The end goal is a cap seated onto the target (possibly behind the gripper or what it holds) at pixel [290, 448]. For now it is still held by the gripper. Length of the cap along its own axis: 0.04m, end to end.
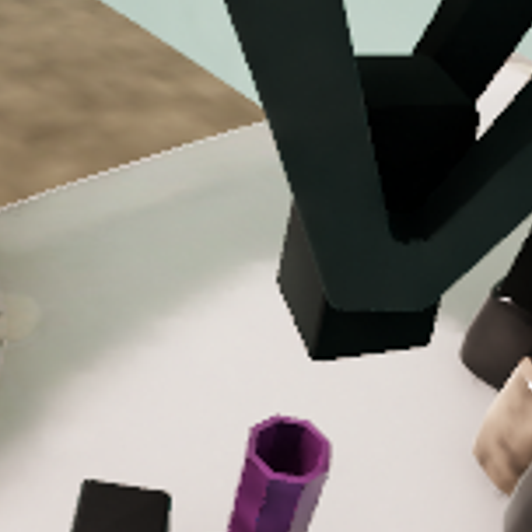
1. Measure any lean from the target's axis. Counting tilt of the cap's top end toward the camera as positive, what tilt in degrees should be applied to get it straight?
-2°

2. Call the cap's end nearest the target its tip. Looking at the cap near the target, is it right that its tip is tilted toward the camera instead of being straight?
No

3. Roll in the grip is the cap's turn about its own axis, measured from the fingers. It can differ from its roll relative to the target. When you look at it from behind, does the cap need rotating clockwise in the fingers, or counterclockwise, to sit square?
clockwise

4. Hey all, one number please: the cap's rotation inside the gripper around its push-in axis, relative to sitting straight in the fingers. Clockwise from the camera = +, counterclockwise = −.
-10°

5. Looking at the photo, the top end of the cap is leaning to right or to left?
left

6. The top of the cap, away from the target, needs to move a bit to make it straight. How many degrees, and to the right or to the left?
4° to the right

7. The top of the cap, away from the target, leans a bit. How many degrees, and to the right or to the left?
4° to the left

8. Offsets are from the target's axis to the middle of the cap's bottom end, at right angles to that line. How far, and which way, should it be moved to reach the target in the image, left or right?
2.9 mm left

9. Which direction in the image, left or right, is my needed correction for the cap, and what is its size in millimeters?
Left, 2.9 mm

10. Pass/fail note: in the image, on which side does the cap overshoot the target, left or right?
Right

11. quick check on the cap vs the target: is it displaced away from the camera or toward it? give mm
away from the camera, 9.0 mm
